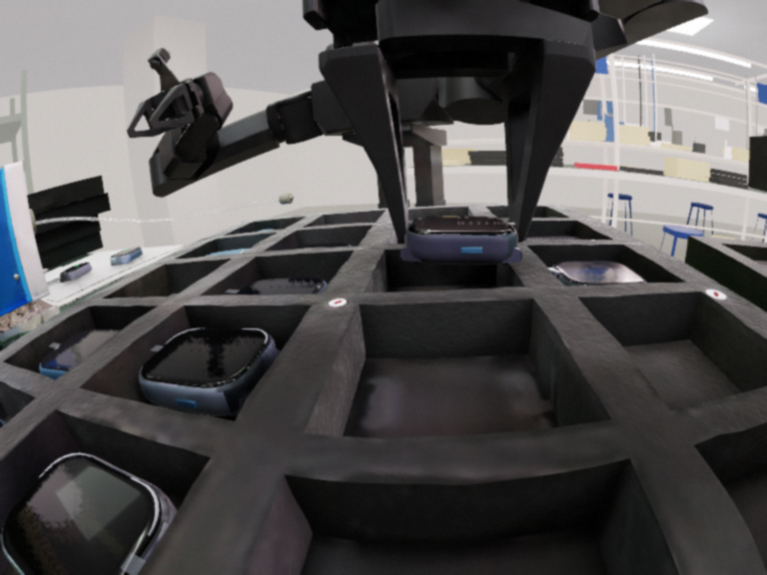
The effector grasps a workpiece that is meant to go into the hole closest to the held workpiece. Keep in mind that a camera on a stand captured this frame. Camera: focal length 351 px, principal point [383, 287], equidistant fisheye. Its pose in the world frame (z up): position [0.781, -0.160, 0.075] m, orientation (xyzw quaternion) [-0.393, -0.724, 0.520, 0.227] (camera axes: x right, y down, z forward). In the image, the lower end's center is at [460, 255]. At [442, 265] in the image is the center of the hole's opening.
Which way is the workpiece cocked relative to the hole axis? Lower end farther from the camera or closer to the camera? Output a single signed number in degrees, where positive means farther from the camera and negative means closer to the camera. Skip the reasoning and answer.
0
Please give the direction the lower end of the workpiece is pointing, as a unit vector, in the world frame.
[0.00, -0.02, -1.00]
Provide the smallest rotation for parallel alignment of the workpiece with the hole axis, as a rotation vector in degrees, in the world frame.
[1, 0, 0]
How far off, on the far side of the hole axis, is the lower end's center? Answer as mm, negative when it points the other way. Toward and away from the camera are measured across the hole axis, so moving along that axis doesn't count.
1.5
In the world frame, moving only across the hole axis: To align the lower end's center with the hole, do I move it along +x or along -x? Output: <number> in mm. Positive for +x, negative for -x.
4.8
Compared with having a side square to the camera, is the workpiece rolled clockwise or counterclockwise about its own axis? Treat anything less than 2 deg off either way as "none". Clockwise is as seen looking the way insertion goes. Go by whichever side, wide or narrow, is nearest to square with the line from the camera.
none
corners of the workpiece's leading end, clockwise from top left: [419, 245], [501, 246], [511, 268], [411, 267]
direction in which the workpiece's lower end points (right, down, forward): [0.06, 0.93, 0.37]
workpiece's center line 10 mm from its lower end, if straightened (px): [460, 232]
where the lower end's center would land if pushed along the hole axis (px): [461, 263]
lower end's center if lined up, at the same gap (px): [442, 257]
